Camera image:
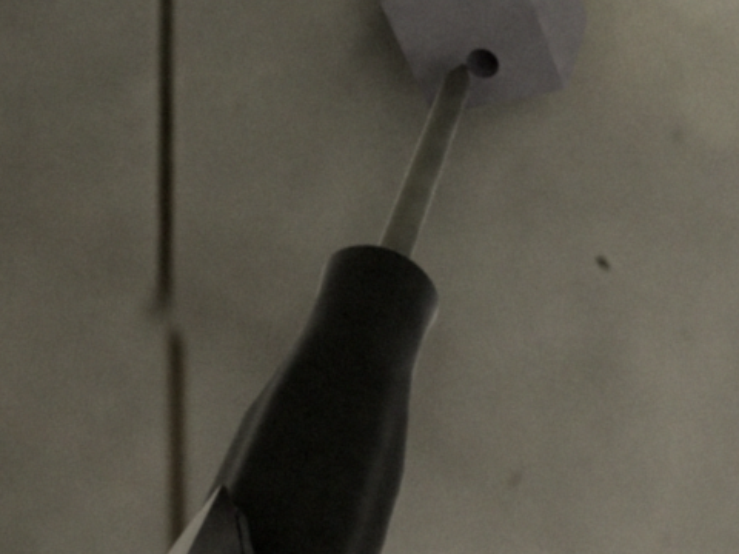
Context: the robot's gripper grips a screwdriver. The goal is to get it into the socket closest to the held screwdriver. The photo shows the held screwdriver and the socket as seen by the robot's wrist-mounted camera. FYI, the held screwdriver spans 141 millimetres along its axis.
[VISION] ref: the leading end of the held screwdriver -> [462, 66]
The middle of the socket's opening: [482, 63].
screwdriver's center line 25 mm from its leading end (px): [435, 140]
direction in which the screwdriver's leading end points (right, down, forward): [0.23, -0.58, 0.78]
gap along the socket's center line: 3.0 mm
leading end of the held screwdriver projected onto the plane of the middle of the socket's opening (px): [466, 57]

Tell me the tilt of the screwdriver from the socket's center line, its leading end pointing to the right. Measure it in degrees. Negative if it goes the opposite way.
-2

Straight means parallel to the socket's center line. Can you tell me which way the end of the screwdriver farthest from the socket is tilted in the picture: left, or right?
Right

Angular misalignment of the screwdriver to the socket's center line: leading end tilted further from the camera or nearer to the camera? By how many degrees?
4° further
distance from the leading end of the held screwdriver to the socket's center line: 3.1 mm
